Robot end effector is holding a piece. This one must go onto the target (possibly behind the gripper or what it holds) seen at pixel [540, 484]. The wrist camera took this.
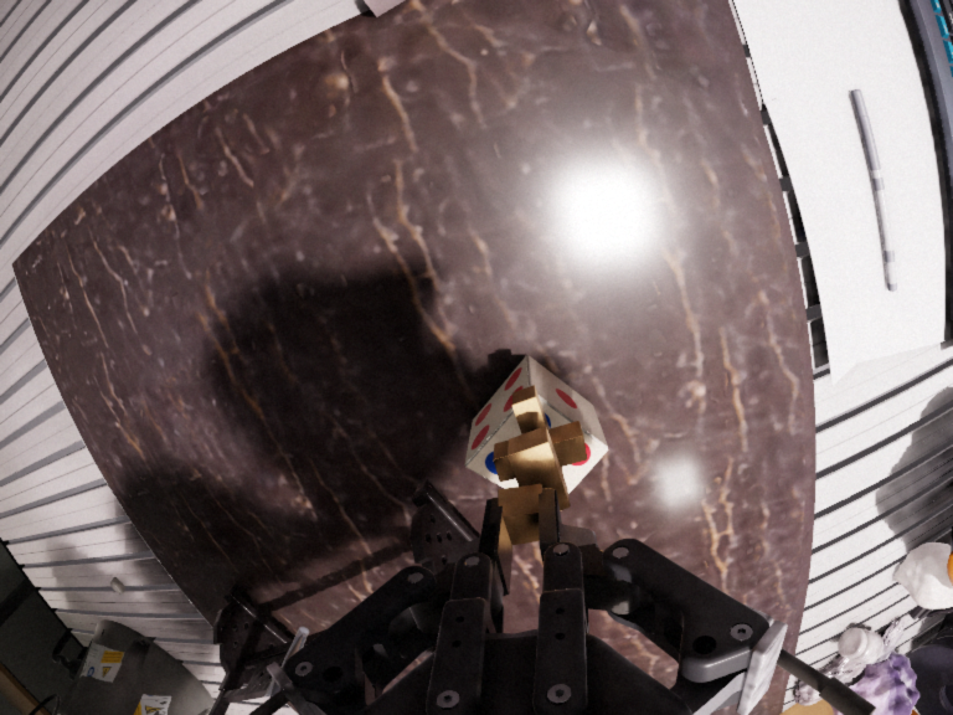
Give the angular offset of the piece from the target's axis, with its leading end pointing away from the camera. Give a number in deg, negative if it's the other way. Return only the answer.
-14.8
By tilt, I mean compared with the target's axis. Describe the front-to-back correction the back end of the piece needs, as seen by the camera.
Leaning toward the camera
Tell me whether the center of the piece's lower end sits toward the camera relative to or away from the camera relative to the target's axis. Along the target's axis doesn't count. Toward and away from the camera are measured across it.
away
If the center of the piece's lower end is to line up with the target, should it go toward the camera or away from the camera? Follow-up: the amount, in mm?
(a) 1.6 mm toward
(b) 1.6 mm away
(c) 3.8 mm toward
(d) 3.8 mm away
c
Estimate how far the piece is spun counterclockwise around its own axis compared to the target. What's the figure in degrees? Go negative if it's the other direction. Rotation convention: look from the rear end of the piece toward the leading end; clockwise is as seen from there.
-4.1
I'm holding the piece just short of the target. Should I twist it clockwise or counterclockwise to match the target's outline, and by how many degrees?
Counterclockwise, 4.1 degrees.
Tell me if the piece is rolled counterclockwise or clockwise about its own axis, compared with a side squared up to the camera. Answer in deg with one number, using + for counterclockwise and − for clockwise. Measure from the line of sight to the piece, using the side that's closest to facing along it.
11.2
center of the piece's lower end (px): (524, 500)
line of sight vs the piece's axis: 50.7 degrees
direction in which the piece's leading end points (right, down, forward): [0.03, -0.55, 0.83]
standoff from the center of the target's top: 5.7 mm
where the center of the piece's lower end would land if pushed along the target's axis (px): (524, 492)
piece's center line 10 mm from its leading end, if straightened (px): (525, 515)
